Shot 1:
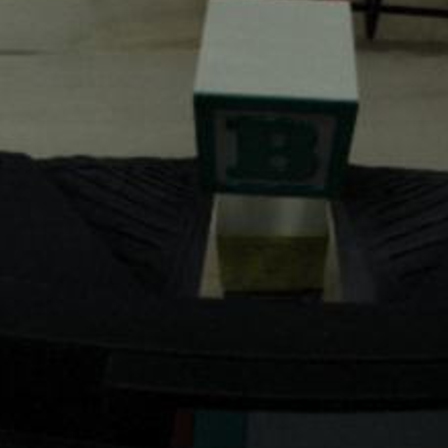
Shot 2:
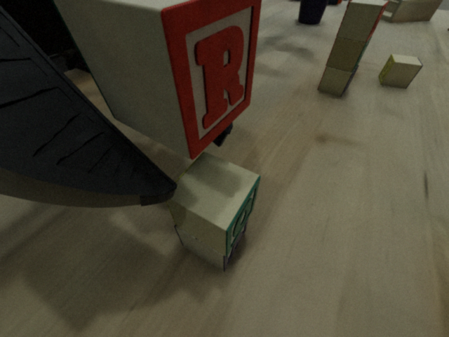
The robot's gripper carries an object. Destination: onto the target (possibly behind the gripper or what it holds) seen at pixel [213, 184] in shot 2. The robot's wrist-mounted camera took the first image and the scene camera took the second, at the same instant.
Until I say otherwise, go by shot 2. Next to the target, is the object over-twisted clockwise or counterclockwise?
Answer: clockwise

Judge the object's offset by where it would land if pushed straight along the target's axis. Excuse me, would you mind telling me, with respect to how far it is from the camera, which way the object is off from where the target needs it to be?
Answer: Too far from the camera

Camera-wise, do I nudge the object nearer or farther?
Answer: nearer

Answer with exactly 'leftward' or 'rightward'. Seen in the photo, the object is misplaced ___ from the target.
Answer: leftward

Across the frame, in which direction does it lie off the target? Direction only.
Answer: left
